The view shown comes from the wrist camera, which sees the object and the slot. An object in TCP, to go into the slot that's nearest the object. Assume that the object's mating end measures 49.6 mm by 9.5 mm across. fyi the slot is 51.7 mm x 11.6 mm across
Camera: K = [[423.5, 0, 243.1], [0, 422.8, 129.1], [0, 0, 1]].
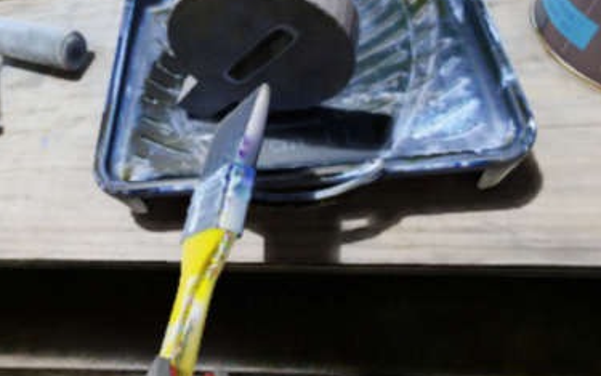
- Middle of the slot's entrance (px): [257, 57]
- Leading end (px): [243, 106]
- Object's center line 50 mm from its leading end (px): [218, 201]
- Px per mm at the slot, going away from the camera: 1.2
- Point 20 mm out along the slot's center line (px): [248, 90]
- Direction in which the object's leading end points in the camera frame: [0.21, -0.85, 0.49]
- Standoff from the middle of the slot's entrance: 24 mm
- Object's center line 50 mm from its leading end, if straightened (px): [215, 201]
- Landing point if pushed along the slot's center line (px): [254, 67]
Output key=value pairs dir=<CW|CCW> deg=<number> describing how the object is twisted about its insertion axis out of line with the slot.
dir=CCW deg=4
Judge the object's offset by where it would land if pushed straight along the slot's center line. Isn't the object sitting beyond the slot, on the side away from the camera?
Yes
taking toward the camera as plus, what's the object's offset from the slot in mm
-9 mm
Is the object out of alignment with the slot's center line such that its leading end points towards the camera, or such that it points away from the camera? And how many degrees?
Away, 1°
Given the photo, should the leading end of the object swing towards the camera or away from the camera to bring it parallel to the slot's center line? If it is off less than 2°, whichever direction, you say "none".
none
